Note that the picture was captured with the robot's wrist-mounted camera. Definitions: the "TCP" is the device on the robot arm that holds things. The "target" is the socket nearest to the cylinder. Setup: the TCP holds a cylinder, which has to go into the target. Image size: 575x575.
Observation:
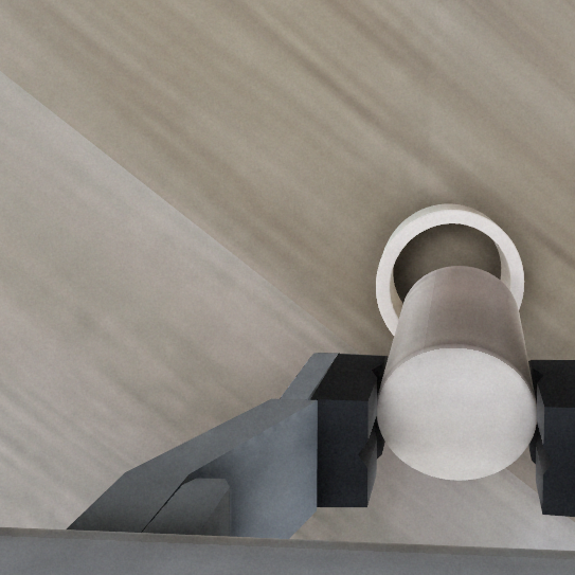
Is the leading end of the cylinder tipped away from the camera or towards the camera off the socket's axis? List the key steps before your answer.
Leading end at (460, 317)
20 mm back along its center line: (457, 379)
If it were straight, that would be at (470, 356)
The difference has a component of 19.7 px away from the camera
At about 4.98 px/mm, that's 19.7 / 4.98 = 4.0 mm
Its back end leans asin(4.0 / 20) = 12° that way, so its leading end points towards the camera
Answer: Towards
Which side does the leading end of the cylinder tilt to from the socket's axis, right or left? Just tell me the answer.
Right
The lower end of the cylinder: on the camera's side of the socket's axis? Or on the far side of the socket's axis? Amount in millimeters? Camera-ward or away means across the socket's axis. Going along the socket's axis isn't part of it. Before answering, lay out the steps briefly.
Leading end at (460, 317), socket at (451, 285)
Gap along the axis ≈ 8.1 mm
Pushed straight in, it lands at (457, 305)
Its miss has a component of 21.3 px away from the camera
Scale that way ≈ 3.71 px/mm
Offset = 21.3 / 3.71 = 5.7 mm
Answer: Far side, 5.7 mm
